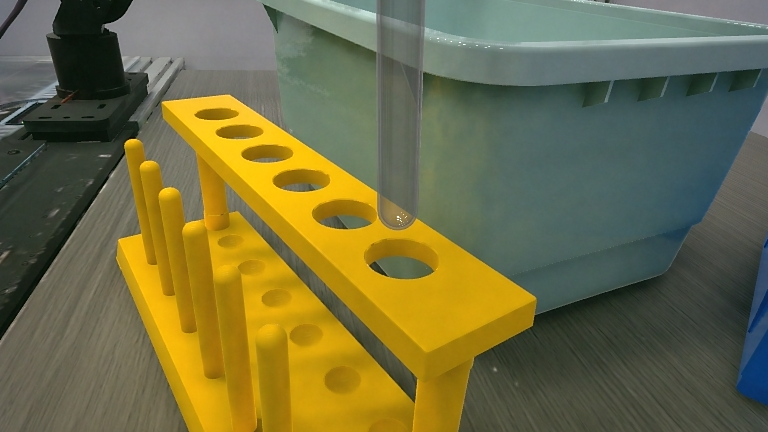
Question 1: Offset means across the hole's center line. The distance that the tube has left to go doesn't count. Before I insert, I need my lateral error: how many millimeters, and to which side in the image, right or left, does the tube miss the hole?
2.0 mm, left
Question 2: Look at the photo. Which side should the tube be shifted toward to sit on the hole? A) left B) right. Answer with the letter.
B
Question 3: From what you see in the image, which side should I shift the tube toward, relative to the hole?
The right
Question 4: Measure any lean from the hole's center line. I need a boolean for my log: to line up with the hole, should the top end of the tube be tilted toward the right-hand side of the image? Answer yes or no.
yes
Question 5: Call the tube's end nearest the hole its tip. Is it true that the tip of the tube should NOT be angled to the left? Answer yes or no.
no
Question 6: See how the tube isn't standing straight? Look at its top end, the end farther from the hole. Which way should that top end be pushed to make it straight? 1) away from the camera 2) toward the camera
2
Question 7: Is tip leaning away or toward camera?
toward
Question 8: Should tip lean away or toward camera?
away
